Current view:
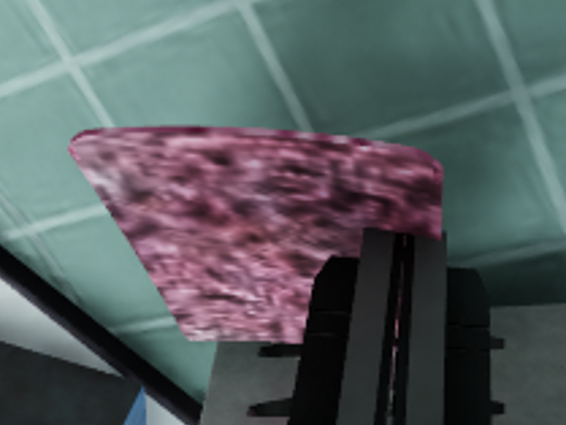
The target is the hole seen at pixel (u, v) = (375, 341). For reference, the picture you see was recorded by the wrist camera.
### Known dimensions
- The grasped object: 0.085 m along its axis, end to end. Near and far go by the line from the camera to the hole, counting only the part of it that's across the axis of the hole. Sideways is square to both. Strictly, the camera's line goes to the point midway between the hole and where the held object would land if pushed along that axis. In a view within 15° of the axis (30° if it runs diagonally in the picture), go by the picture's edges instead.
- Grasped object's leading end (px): (310, 346)
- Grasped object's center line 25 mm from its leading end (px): (296, 302)
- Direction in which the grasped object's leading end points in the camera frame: [0.12, 0.56, 0.82]
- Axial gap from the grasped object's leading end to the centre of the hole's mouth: 7 mm
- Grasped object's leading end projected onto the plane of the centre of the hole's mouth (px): (320, 360)
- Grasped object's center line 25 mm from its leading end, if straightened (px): (267, 288)
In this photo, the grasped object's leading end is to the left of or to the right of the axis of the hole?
Left
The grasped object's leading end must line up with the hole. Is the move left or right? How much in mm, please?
12 mm right
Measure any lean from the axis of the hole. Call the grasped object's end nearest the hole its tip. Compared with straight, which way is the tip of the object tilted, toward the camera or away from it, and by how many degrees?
Away from the camera, 15°
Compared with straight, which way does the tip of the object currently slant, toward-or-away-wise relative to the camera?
Away from the camera
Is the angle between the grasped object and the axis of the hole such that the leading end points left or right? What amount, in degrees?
8 degrees left
